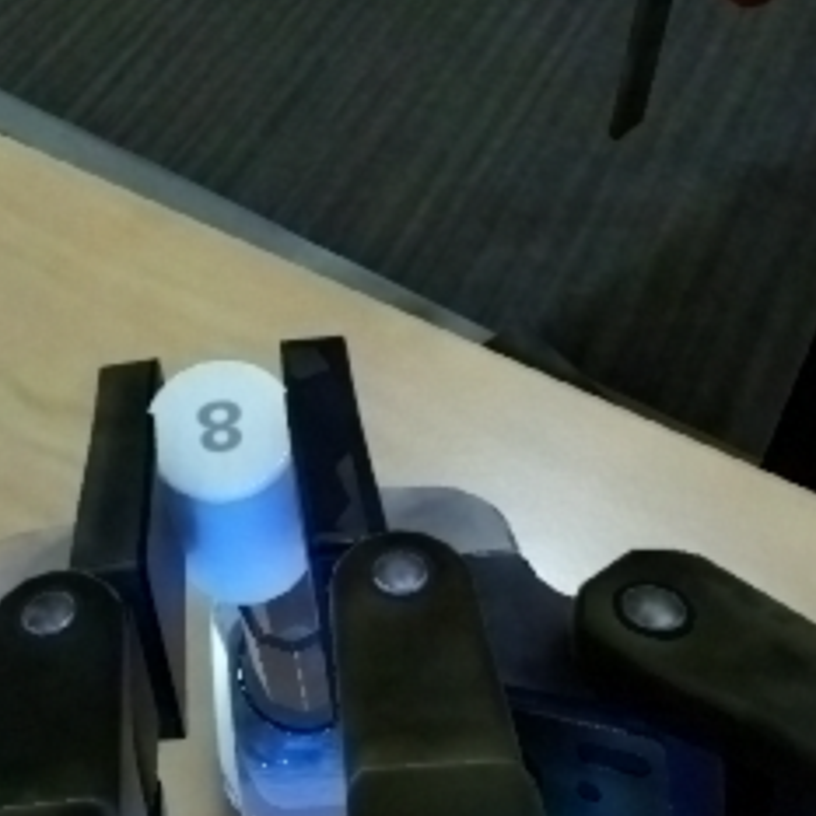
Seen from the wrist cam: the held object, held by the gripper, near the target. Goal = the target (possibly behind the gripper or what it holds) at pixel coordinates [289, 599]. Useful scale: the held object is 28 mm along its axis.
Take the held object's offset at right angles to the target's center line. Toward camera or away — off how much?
4.7 mm away from the camera.
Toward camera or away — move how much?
4.7 mm toward the camera.
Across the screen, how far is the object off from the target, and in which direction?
3.8 mm to the left
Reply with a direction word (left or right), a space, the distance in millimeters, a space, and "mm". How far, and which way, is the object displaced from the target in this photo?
left 3.8 mm
